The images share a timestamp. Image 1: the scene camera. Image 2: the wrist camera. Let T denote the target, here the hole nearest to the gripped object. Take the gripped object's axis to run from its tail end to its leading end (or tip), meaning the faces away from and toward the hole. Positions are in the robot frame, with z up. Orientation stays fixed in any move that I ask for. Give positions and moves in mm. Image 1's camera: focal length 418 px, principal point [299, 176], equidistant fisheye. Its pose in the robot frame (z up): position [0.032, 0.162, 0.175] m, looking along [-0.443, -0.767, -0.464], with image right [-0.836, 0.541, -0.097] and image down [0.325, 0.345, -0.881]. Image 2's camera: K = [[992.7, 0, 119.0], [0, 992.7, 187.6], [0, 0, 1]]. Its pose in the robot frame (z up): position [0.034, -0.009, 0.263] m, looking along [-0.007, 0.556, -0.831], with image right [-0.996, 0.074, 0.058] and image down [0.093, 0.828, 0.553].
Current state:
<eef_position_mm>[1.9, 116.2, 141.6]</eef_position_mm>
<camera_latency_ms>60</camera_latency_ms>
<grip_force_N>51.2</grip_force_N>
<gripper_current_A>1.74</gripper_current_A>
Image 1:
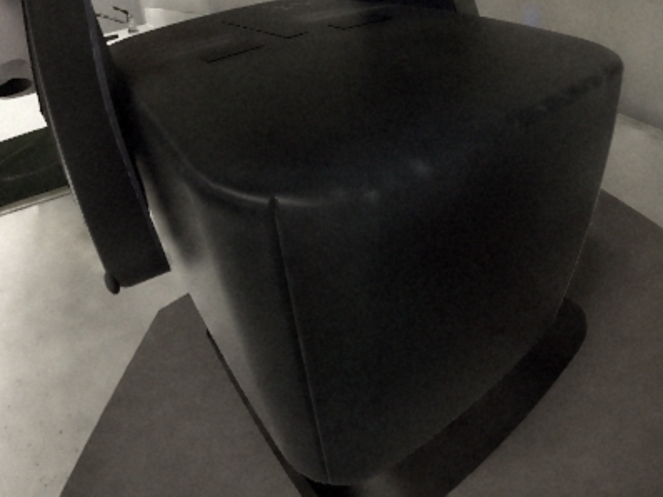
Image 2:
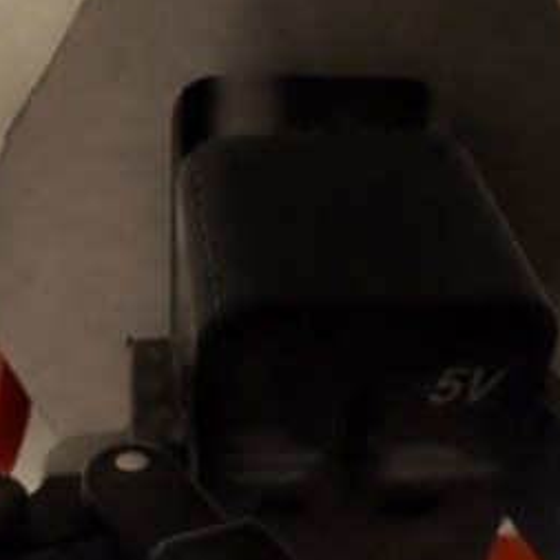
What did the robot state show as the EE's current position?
[1.9, 116.2, 141.6]

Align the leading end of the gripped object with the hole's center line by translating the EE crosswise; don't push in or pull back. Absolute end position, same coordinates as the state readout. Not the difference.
[2.5, 116.6, 141.6]
